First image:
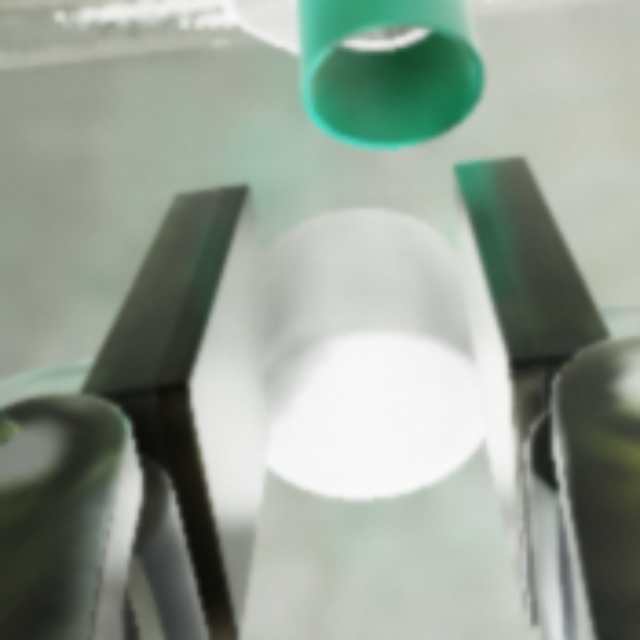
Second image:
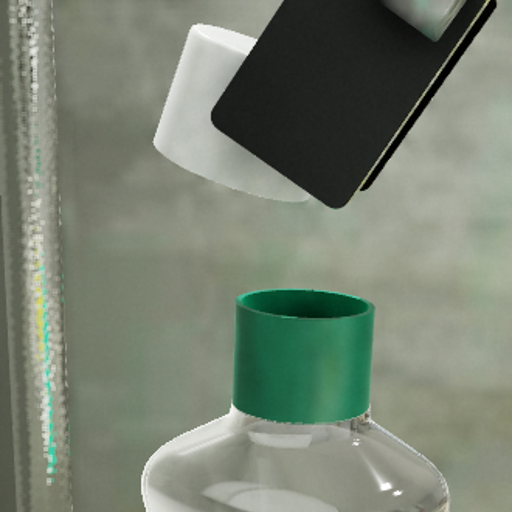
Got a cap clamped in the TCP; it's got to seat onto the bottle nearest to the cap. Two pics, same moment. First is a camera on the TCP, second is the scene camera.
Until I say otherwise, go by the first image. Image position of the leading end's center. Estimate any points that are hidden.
[357, 294]
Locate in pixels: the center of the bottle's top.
[393, 89]
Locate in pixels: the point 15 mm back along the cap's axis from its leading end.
[370, 398]
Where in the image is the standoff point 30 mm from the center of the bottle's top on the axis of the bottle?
[428, 329]
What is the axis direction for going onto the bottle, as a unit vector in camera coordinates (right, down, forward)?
[-0.09, -0.78, 0.62]
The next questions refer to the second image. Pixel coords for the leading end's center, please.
[232, 170]
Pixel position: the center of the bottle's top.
[306, 303]
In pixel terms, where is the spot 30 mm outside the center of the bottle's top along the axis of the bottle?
[314, 96]
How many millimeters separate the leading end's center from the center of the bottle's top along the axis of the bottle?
17.7 mm
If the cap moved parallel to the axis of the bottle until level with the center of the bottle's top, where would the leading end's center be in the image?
[229, 286]
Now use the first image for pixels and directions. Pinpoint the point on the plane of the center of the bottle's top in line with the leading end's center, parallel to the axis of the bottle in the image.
[345, 168]
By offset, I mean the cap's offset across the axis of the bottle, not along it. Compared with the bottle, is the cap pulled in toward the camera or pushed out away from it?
Pushed out
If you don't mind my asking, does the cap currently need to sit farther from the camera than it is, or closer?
closer
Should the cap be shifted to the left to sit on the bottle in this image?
No
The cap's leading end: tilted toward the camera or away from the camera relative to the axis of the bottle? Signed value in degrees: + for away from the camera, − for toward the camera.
17
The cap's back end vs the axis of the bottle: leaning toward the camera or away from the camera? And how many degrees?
toward, 17°
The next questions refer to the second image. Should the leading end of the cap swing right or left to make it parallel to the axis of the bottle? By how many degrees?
right, 16°
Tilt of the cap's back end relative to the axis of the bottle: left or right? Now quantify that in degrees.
right, 16°
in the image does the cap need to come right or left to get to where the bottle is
right
